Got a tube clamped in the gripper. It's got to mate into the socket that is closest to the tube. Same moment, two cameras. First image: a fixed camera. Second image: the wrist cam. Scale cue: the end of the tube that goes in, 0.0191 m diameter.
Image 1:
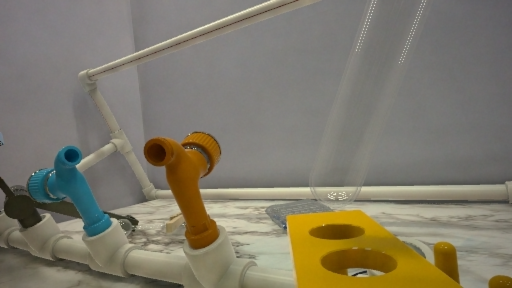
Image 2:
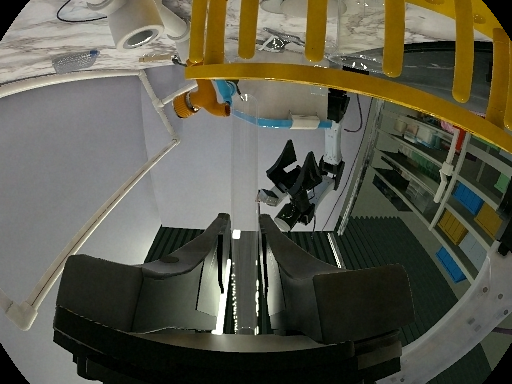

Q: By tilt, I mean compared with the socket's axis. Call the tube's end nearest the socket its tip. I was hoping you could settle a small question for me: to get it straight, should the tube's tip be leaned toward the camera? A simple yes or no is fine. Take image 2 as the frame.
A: Yes
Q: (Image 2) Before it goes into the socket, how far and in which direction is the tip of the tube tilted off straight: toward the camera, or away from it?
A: 26° away from the camera
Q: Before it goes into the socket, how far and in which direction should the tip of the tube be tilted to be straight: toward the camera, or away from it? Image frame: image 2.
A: 26° toward the camera
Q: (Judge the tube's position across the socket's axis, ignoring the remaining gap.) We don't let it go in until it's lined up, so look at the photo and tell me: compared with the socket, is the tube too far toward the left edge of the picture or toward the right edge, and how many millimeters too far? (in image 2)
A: Toward the right edge, 6.3 mm
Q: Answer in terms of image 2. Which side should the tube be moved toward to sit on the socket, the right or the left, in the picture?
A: left
